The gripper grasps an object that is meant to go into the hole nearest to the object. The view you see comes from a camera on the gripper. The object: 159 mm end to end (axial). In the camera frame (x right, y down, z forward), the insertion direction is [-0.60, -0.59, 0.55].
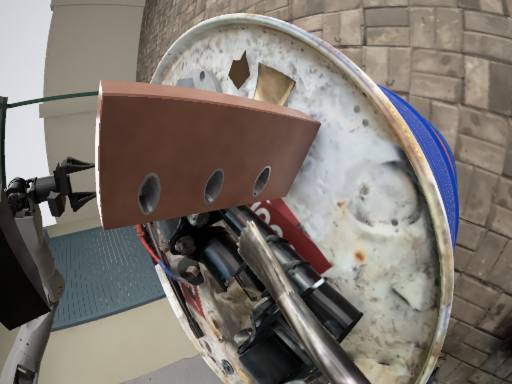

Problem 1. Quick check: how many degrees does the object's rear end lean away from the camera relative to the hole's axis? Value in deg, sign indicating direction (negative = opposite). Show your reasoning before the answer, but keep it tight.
If it were straight, the object would be seen about 63° from end-on
It's seen about 52° from end-on
Its rear end leans 63 - 52 = 11° closer to the camera, so its leading end points farther from the camera
Answer: -11
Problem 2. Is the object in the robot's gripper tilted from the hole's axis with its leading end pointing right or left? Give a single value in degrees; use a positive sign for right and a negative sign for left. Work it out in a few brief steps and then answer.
Leading end at (244, 235)
50 mm back along its center line: (319, 346)
If it were straight, that would be at (333, 335)
The difference has a component of 15.8 px left
At about 3.25 px/mm, that's 15.8 / 3.25 = 4.9 mm
Its rear end leans asin(4.9 / 50) = 6° that way, so its leading end points right
Answer: 6
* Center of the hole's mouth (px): (213, 187)
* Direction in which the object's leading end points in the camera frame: [-0.45, -0.53, 0.71]
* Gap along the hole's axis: 30.2 mm
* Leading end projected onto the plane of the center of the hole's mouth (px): (207, 190)
